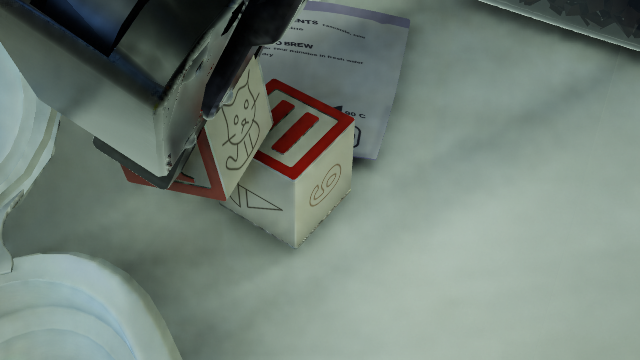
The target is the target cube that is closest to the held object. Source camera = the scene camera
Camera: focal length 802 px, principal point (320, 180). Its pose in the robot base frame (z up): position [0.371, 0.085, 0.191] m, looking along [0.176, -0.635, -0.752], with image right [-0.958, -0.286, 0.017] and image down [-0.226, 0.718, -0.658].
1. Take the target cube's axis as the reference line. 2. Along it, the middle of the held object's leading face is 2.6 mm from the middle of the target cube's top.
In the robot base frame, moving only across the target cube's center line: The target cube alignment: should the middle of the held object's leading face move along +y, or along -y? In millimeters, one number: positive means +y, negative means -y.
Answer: -18.8
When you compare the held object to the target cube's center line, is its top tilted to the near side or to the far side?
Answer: far side
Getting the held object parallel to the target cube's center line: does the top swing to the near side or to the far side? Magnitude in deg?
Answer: 4.9° to the near side
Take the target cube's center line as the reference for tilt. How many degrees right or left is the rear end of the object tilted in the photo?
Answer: 8.0° left.
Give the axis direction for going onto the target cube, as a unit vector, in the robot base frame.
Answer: [0.00, 0.00, -1.00]
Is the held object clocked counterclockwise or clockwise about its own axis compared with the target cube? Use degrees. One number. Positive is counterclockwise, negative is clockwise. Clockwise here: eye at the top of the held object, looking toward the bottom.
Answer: +14.5
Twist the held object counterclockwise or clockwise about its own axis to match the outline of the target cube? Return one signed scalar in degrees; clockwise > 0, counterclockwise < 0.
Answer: +14.5
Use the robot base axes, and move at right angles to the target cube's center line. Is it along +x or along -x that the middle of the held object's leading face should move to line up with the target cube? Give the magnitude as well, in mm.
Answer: 16.5 mm -x
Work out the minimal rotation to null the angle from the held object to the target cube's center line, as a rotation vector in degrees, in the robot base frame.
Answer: [-1, -9, 0]
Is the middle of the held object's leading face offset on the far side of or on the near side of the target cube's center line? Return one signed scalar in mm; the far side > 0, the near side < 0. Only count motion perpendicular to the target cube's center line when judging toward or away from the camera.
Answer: -10.7
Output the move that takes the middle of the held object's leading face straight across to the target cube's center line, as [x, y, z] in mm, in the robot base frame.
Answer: [-16.5, -18.8, 0.0]
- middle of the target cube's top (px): (283, 125)
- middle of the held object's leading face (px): (202, 152)
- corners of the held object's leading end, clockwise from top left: (180, 109), (274, 124), (227, 202), (126, 181)
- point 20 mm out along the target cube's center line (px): (282, 70)
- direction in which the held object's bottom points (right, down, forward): [0.13, 0.70, 0.70]
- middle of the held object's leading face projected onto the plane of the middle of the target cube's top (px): (203, 159)
